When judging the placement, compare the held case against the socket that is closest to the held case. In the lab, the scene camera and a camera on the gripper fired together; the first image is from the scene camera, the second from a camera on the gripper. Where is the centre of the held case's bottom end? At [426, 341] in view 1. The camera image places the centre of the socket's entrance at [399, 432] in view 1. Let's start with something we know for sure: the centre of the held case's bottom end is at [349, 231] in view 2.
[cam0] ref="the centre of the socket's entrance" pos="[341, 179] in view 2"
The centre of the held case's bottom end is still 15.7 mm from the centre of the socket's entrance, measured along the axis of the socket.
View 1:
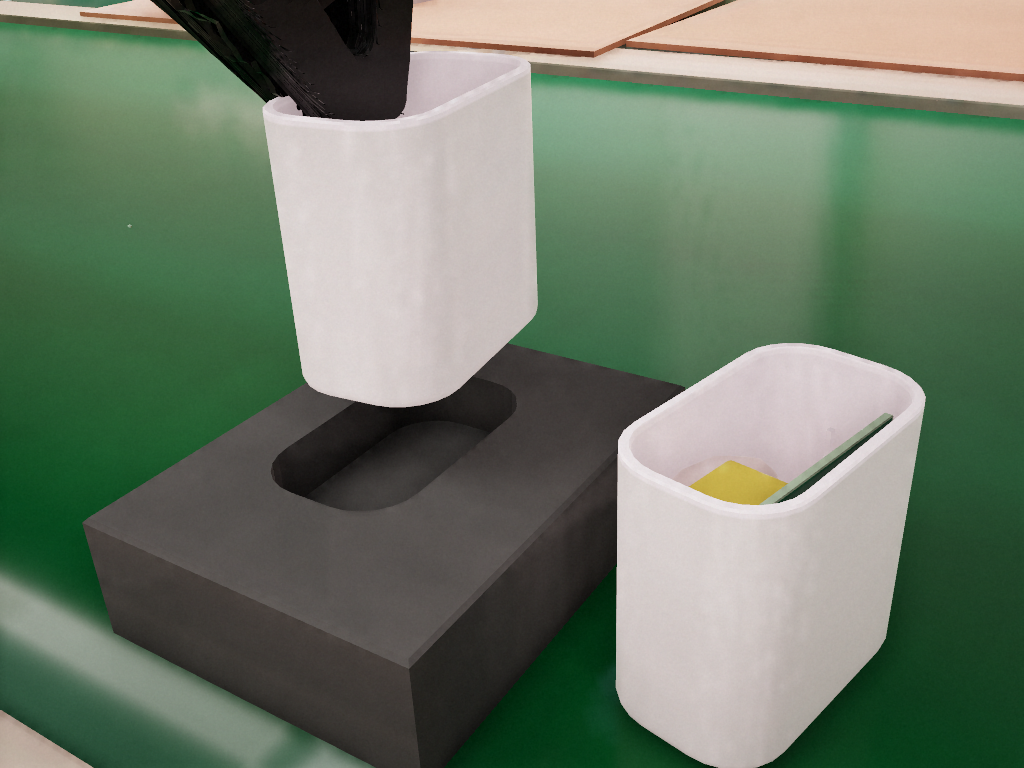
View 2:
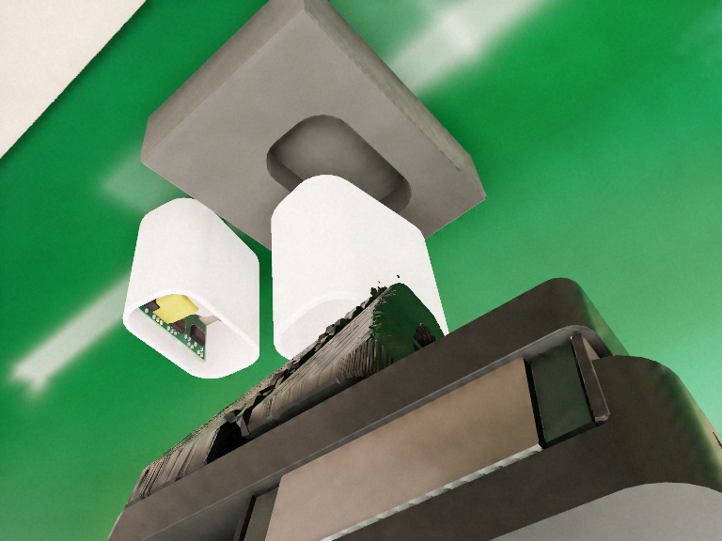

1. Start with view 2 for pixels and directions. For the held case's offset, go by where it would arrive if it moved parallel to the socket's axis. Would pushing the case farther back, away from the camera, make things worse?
Yes

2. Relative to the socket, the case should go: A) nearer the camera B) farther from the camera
A

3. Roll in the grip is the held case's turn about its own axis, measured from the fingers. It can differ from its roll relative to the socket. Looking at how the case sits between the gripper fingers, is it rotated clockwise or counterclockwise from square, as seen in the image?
Counterclockwise

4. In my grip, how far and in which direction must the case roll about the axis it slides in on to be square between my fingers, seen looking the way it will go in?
8° clockwise

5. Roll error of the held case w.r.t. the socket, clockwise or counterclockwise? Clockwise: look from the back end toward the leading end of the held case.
Counterclockwise

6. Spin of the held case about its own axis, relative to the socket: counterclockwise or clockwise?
Counterclockwise
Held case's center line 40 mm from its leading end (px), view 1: [405, 96]
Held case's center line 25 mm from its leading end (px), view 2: [359, 297]
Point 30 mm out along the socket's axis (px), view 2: [352, 251]
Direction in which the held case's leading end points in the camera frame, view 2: [-0.11, -0.72, 0.69]
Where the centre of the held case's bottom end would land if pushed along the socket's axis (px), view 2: [344, 195]
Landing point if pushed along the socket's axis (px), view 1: [434, 423]
